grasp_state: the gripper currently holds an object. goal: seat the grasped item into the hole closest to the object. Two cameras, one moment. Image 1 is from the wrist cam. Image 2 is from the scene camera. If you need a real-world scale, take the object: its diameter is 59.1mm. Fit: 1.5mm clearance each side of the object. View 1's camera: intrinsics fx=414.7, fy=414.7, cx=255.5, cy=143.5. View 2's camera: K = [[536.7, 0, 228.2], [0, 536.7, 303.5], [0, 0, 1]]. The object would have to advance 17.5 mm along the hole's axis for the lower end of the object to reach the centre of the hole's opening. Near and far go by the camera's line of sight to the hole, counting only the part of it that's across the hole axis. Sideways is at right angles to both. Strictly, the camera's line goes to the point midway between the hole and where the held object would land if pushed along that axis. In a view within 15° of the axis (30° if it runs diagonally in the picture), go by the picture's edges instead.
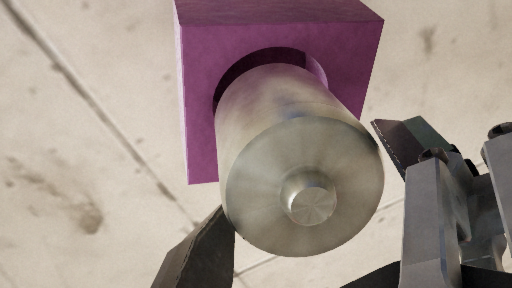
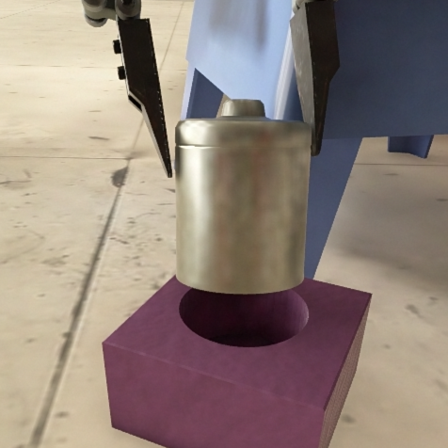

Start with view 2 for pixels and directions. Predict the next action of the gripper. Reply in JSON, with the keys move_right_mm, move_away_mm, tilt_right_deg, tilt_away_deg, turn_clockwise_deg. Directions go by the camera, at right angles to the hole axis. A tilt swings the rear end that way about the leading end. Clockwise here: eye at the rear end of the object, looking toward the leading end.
{"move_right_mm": 2.8, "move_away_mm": -0.2, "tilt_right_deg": 2, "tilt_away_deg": -15, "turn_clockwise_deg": 0}
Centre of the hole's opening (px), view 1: (271, 102)
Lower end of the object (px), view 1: (275, 122)
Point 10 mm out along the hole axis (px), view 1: (276, 112)
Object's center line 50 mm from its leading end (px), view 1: (295, 168)
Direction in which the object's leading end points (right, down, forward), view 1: [-0.11, -0.40, 0.91]
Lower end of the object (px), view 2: (239, 275)
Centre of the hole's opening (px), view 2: (243, 307)
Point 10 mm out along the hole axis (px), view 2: (244, 290)
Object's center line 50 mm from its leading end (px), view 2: (242, 164)
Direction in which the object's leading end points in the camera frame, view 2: [-0.02, 0.95, 0.31]
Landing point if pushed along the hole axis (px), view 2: (238, 307)
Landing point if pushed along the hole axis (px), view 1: (266, 104)
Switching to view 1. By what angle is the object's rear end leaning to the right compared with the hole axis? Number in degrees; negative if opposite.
0
